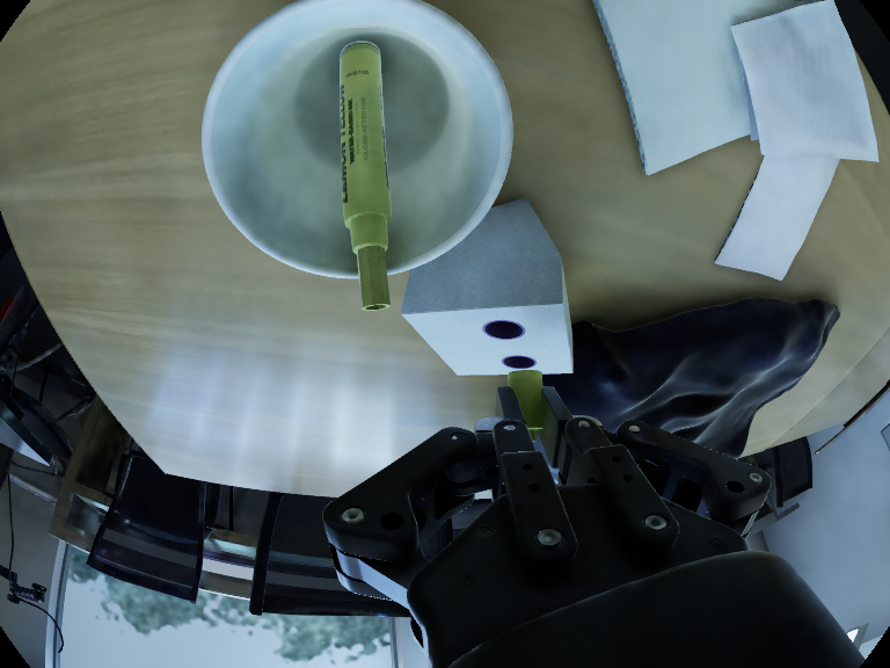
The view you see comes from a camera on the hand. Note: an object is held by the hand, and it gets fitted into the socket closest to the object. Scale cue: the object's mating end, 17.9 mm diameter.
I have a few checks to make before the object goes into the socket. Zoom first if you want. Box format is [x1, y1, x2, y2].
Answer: [430, 300, 580, 450]
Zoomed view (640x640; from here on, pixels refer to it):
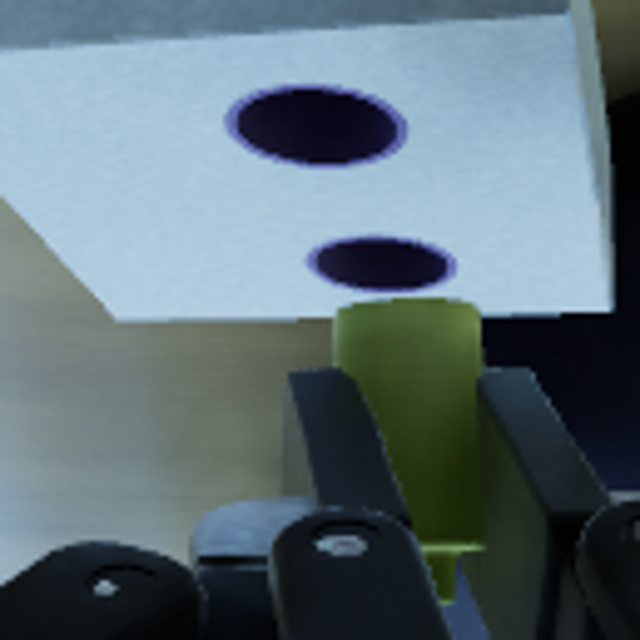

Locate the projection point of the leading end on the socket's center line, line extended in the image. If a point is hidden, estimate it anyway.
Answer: x=303, y=307

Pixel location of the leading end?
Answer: x=407, y=310

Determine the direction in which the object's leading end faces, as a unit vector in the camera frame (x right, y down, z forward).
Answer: [0.02, -0.96, 0.28]

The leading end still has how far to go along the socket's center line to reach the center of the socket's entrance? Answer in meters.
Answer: 0.0221 m

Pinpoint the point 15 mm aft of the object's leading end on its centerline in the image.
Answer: x=410, y=447

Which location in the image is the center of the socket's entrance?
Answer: x=316, y=128

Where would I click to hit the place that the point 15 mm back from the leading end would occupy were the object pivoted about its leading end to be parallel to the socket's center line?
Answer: x=399, y=442

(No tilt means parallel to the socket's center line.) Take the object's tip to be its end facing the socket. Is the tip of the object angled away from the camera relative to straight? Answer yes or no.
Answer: no

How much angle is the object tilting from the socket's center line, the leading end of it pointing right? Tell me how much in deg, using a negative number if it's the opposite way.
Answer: -5

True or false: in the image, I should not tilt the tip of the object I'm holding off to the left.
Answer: True

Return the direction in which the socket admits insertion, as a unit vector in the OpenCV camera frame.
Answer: [0.13, -0.89, 0.43]

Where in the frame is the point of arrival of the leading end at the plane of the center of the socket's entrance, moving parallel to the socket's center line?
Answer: x=415, y=129

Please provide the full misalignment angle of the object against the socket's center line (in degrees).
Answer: 11
